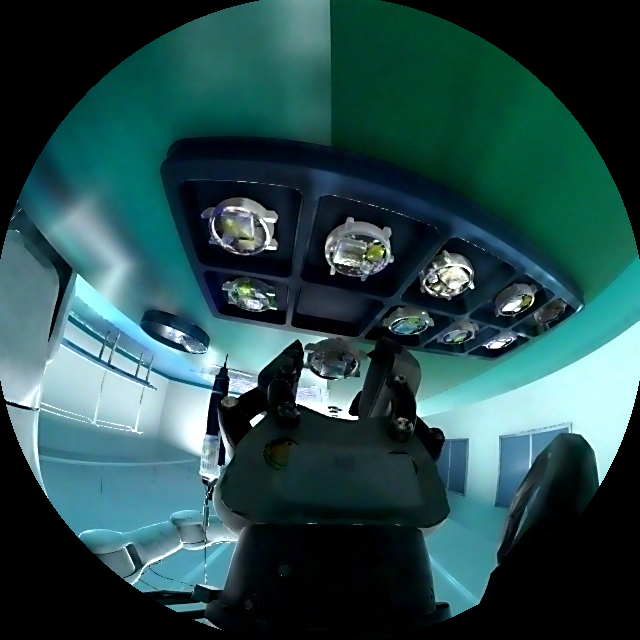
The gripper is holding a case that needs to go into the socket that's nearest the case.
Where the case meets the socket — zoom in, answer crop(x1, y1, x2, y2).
crop(260, 230, 460, 430)
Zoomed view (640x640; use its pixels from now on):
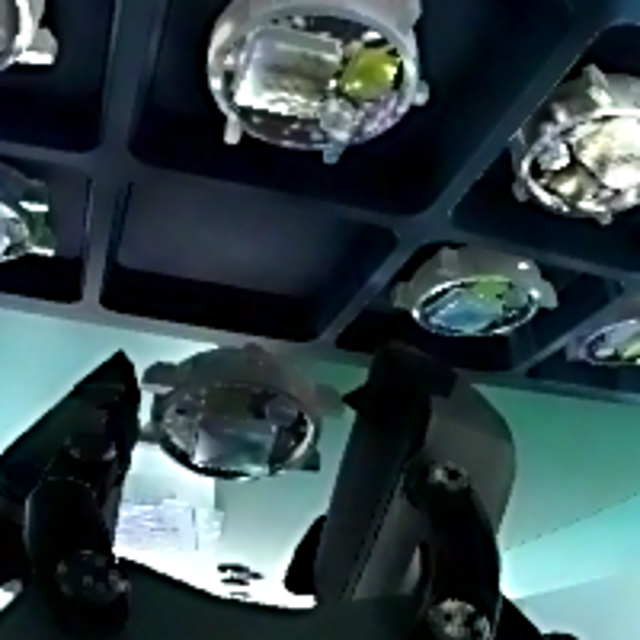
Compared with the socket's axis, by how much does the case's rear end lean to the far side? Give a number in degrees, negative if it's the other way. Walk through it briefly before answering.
If it were straight, the case would be seen about 71° from end-on
It's seen about 49° from end-on
Its rear end leans 71 - 49 = 22° to the near side, so its leading end points to the far side
So: -22
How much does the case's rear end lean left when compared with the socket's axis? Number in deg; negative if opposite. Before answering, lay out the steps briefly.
Leading end at (237, 401)
10 mm back along its center line: (235, 436)
If it were straight, that would be at (234, 444)
The difference has a component of 0.2 px right
At about 4.65 px/mm, that's 0.2 / 4.65 = 0.0 mm
Its rear end leans asin(0.0 / 10) = 0° that way
So: 0
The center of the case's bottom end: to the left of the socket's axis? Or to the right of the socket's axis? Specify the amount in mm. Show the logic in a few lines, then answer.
Leading end at (237, 401), socket at (234, 275)
Gap along the axis ≈ 32.1 mm
Pushed straight in, it lands at (246, 275)
Its miss has a component of 11.5 px right
Scale that way ≈ 4.13 px/mm
Offset = 11.5 / 4.13 = 2.8 mm
So: Right, 2.8 mm
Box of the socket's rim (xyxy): [98, 175, 407, 344]
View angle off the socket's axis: 61°
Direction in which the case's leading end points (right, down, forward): [0.09, -0.64, 0.76]
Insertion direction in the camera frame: [0.09, -0.88, 0.47]
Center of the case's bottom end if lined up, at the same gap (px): (225, 400)
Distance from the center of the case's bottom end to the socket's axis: 2.8 mm
